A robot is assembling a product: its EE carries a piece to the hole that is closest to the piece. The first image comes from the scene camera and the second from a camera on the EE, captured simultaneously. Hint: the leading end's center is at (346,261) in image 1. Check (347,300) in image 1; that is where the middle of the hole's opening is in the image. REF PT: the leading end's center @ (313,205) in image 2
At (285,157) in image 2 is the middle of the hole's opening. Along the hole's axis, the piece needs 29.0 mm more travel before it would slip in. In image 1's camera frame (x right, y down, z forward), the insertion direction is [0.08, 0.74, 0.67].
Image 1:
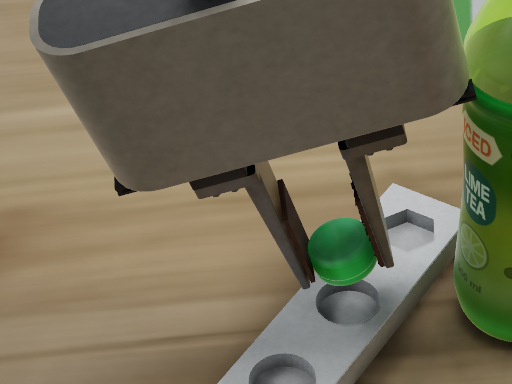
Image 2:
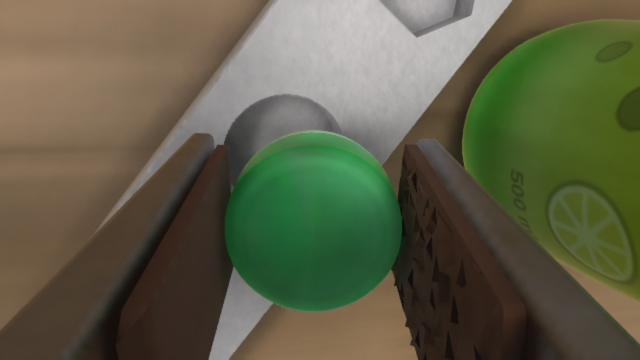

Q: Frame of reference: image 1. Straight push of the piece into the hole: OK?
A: No. Tilt the piece's rear end 14° to the right, pivoting on its leading end. Shift the piece 2.6 mm away from the viewer. Then slide it straight in.
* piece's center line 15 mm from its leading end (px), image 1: (337,240)
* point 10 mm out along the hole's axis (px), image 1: (347,286)
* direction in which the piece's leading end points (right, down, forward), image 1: [0.31, 0.69, 0.66]
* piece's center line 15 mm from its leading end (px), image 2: (313,235)
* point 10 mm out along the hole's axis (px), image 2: (293,167)
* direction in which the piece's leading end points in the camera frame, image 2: [-0.01, -0.28, 0.96]
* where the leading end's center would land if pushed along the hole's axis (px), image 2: (285,168)
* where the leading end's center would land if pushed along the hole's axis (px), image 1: (348,304)
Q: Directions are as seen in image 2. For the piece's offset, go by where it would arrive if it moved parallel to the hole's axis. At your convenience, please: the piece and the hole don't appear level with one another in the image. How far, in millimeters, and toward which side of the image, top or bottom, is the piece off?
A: Toward the bottom, 2.6 mm
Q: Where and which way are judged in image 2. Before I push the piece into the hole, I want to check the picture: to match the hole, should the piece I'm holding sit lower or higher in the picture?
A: higher
